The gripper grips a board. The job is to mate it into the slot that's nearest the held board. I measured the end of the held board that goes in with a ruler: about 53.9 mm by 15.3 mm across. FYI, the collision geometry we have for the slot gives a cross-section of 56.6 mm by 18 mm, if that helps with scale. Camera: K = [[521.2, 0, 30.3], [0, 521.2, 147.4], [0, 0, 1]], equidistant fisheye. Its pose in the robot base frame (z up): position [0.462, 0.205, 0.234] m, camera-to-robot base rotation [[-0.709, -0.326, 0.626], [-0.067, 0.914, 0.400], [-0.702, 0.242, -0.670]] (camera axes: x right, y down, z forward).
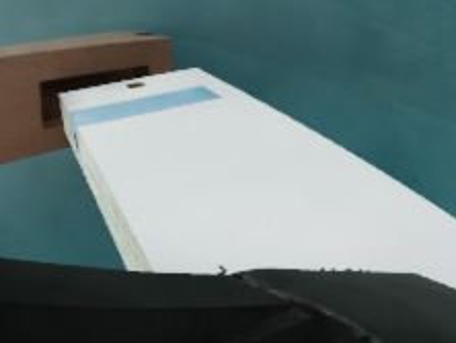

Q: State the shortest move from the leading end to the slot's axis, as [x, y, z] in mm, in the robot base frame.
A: [0.2, 0.2, 0.9]
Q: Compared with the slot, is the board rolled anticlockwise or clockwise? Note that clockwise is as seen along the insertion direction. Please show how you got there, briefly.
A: Across its leading end, its midline runs from (61, 113) to (198, 86)
Matched to the slot, that would run from (60, 103) to (198, 96)
So it's rolled about 8° anticlockwise
Answer: anticlockwise
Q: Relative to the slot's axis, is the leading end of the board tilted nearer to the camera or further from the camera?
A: further
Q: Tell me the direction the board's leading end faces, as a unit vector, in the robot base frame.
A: [0.75, 0.08, -0.66]
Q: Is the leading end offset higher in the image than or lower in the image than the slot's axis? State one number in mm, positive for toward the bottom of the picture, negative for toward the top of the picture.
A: -0.4
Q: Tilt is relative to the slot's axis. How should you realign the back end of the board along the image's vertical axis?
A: Tilt it up
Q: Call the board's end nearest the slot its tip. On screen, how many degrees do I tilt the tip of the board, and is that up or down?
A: 11°, down
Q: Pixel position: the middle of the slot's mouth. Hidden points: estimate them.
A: (99, 94)
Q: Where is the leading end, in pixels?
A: (131, 99)
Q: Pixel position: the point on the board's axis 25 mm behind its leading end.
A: (151, 118)
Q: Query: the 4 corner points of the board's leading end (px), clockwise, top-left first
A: (58, 93), (196, 67), (199, 105), (65, 132)
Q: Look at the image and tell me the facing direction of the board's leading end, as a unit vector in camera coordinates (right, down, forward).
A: [-0.08, -0.33, 0.94]
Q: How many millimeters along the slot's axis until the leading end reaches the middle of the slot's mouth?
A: 17.8 mm
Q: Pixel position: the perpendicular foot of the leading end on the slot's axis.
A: (130, 100)
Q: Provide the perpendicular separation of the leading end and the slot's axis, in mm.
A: 0.9
